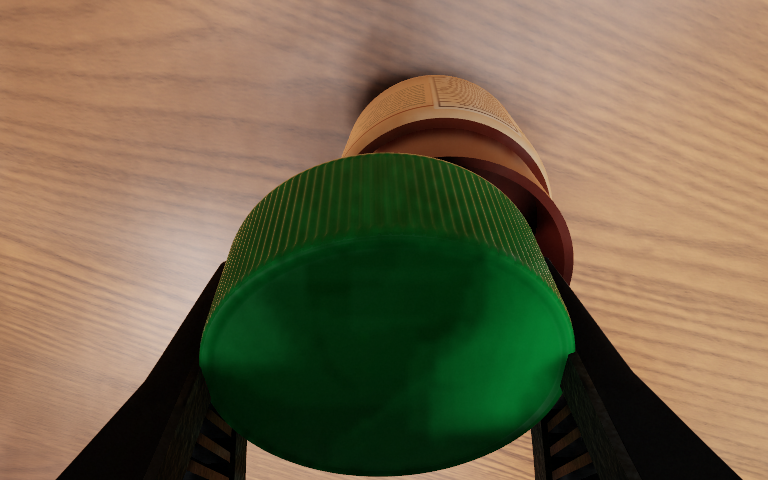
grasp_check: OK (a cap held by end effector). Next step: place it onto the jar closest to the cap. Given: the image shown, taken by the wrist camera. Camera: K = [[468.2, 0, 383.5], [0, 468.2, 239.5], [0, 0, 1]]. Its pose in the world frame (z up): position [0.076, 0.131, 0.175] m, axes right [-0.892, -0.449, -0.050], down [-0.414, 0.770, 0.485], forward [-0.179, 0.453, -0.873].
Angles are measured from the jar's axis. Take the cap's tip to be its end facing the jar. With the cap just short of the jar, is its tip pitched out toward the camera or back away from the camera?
Out toward the camera

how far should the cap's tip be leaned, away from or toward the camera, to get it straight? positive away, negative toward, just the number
+7°

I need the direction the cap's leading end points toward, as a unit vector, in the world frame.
[0.13, -0.07, -0.99]

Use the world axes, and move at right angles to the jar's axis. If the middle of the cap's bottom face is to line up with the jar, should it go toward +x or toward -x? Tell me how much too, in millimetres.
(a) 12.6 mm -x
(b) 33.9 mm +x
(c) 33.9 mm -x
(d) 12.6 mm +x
a

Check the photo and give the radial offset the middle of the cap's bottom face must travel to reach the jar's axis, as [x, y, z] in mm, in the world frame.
[-12.6, -5.8, 0.0]

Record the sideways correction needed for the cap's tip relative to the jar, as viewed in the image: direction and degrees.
Right, 4°

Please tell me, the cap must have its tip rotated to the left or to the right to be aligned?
To the right.

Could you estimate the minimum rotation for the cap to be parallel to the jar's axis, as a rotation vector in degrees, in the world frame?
[4, 7, 0]

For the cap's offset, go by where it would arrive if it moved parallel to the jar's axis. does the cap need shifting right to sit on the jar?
yes

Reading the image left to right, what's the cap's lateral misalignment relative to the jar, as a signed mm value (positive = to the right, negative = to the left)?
-13.8 mm

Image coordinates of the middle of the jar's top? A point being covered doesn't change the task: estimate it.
x=444, y=275

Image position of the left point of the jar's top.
x=320, y=277

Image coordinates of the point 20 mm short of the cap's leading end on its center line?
x=388, y=364

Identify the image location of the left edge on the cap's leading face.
x=232, y=301

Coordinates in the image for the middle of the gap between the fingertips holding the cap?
x=384, y=267

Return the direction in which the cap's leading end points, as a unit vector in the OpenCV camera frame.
[-0.03, -0.59, 0.81]

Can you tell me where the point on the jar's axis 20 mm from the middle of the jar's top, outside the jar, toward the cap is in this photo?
x=451, y=331

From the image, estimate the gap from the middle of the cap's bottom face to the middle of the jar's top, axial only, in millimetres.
7.8 mm

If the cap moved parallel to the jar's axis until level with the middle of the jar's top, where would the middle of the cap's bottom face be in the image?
x=386, y=272

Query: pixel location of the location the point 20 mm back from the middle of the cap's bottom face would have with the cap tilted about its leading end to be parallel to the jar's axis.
x=379, y=354

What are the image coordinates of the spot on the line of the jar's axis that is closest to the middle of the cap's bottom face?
x=447, y=295
